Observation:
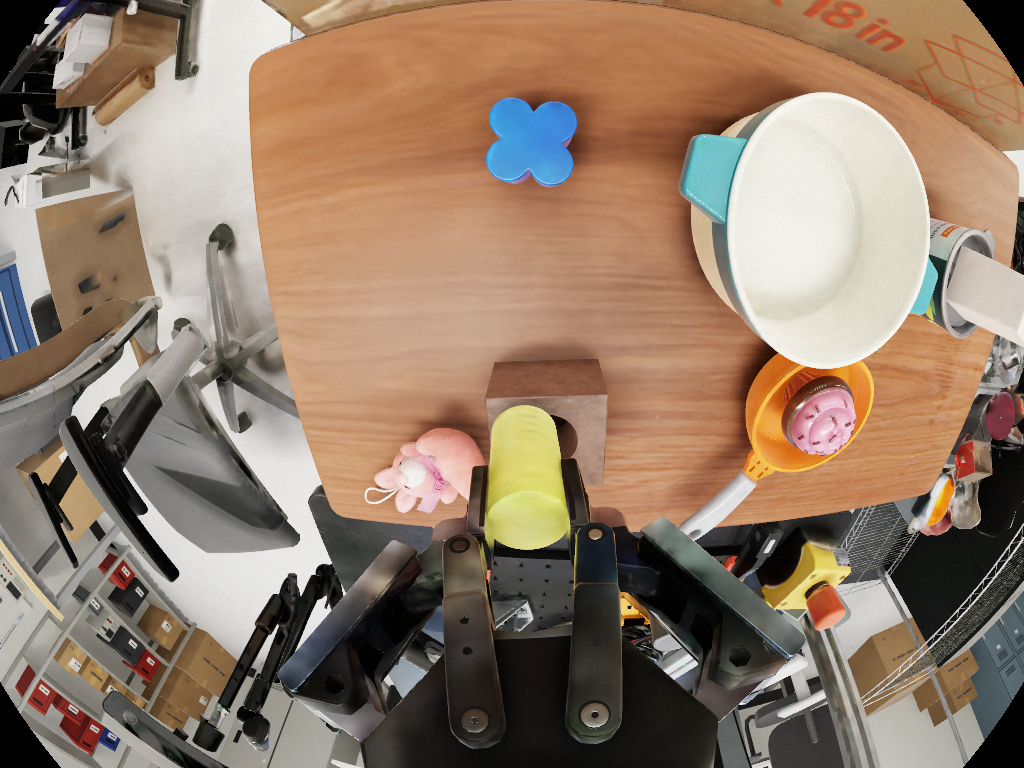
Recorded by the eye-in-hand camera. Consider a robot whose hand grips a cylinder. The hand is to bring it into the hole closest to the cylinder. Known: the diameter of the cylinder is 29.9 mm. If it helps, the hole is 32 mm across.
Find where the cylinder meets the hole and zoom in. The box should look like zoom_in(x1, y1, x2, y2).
zoom_in(410, 350, 650, 590)
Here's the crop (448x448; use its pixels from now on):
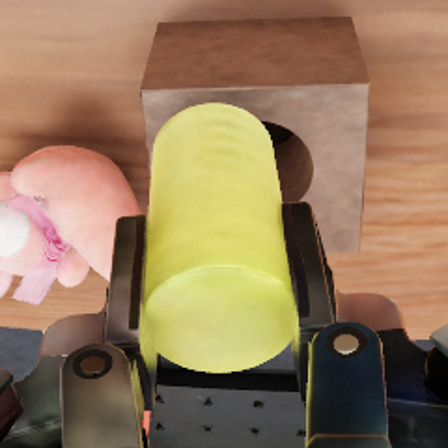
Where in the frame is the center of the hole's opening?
[253, 171]
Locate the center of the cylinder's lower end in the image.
[212, 153]
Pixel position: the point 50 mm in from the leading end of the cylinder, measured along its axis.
[219, 295]
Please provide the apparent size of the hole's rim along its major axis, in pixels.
120 px
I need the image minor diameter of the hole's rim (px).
97 px
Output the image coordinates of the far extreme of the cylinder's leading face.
[211, 201]
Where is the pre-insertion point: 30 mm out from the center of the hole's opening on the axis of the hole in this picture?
[252, 244]
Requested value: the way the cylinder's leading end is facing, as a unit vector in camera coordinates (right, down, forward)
[0.00, -0.46, 0.89]
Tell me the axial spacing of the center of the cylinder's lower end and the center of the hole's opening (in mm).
9.2 mm
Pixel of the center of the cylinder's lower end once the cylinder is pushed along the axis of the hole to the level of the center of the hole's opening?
[214, 134]
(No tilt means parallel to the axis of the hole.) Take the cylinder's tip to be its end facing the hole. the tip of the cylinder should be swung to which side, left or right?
right
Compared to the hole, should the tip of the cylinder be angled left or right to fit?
Right.
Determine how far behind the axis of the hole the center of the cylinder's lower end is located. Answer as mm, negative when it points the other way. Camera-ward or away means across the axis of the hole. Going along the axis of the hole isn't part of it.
-11.3
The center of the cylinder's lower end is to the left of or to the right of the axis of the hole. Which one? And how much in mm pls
left, 10.7 mm
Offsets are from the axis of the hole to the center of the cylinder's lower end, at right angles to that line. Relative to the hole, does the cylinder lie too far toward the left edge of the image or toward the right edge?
It lies too far toward the left edge.
